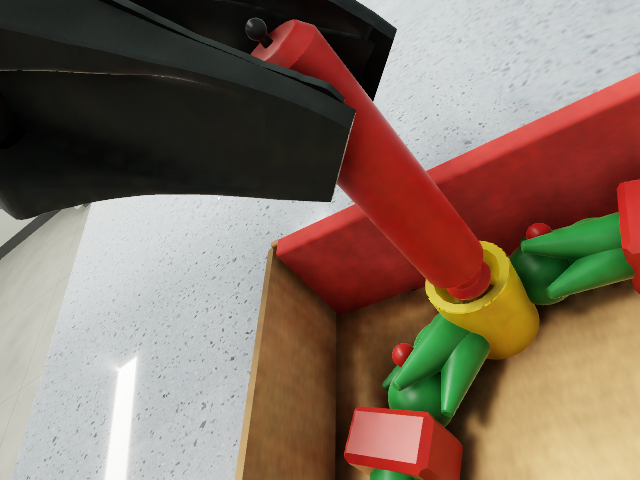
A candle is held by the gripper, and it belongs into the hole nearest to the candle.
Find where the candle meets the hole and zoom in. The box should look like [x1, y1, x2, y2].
[330, 140, 540, 350]
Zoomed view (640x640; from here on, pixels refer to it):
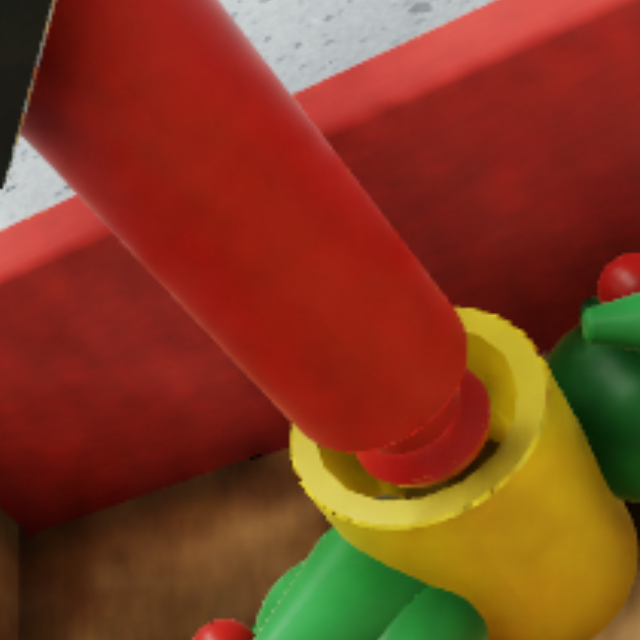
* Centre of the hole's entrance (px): [412, 411]
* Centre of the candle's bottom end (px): [429, 432]
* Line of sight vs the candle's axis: 41 deg
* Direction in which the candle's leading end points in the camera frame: [0.62, 0.57, 0.55]
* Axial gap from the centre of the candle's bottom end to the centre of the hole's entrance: 2 mm
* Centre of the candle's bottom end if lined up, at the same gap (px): [402, 396]
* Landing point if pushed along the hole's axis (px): [439, 447]
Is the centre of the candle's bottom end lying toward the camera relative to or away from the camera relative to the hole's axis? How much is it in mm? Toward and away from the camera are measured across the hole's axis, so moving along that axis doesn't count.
Toward, 5 mm
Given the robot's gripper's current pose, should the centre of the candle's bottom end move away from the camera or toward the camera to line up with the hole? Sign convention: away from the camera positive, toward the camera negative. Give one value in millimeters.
5
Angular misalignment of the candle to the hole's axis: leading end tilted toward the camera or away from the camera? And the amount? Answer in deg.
Toward, 1 deg
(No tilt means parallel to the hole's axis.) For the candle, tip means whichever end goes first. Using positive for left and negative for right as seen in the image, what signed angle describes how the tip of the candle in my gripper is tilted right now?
-4°
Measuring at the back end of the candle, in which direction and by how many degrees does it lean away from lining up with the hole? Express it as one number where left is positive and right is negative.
+4°
